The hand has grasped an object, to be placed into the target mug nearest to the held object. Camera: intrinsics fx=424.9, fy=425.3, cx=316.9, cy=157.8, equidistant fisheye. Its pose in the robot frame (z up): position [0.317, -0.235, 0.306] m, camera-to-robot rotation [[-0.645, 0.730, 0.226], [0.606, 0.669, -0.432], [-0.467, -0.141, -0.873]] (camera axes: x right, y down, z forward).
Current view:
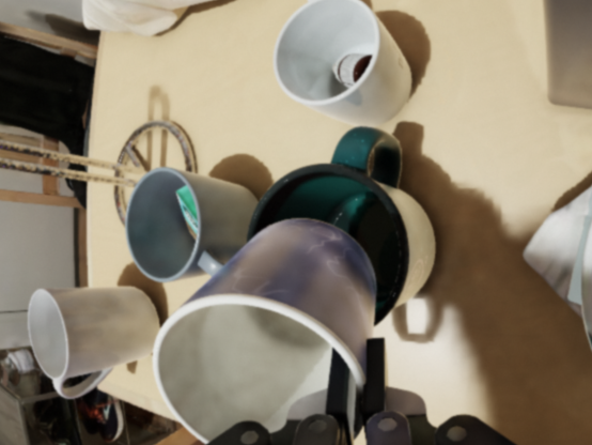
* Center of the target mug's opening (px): (318, 253)
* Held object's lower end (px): (305, 285)
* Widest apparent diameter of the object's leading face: 140 px
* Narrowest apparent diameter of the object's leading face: 123 px
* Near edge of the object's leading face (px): (373, 267)
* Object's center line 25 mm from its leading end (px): (295, 307)
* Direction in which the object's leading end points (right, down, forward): [0.17, -0.14, 0.98]
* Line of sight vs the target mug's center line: 28°
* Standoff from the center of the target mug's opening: 17 mm
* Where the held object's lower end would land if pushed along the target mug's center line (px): (320, 281)
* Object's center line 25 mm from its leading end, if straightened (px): (279, 291)

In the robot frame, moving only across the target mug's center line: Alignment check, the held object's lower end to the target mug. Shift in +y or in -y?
-y

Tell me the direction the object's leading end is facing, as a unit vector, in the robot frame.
[0.01, -0.41, -0.91]

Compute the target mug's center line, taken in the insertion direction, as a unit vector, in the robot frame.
[0.00, 0.00, -1.00]

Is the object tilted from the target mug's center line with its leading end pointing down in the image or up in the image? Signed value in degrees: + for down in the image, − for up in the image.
-20

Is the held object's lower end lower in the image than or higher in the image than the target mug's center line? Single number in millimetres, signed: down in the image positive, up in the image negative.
16

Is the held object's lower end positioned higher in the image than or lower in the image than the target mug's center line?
Lower

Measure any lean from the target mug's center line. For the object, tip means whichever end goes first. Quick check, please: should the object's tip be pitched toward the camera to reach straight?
Yes

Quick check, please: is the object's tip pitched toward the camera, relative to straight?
No

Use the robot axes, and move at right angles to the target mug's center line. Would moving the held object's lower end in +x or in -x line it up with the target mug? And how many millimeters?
11 mm -x
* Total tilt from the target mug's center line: 24°
